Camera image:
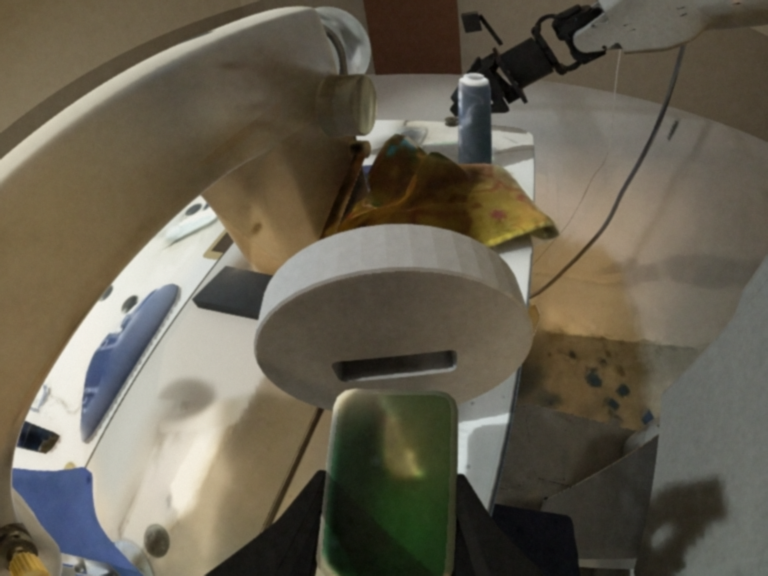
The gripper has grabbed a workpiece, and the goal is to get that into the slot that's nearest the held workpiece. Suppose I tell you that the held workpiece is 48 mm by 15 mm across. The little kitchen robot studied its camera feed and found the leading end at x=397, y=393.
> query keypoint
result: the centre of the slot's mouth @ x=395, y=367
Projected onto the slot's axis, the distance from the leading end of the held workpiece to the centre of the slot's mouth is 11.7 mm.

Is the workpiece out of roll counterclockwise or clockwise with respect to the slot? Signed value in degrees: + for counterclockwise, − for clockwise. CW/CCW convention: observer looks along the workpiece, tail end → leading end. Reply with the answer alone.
0

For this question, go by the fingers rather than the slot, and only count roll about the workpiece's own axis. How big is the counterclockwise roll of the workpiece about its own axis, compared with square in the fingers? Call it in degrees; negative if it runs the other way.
7

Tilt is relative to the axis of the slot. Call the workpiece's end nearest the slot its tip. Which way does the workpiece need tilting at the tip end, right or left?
Left

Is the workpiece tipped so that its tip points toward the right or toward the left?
Its tip points toward the right.

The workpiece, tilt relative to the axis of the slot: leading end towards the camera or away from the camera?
Towards

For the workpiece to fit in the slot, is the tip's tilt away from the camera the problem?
No

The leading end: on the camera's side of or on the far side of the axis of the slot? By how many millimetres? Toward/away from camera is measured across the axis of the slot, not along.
0.2 mm to the far side

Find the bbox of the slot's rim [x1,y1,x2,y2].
[329, 349, 457, 382]

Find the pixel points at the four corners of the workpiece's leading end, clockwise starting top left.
x=343, y=386, x=449, y=388, x=448, y=398, x=351, y=396

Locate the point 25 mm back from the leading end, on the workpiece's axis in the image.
x=393, y=455

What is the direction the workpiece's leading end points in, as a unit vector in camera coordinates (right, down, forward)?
[0.07, -0.83, 0.56]

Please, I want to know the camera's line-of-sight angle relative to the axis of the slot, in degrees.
61

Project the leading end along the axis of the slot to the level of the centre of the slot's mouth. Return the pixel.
x=395, y=367

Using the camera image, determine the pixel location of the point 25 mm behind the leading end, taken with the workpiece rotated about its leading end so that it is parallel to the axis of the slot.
x=400, y=453
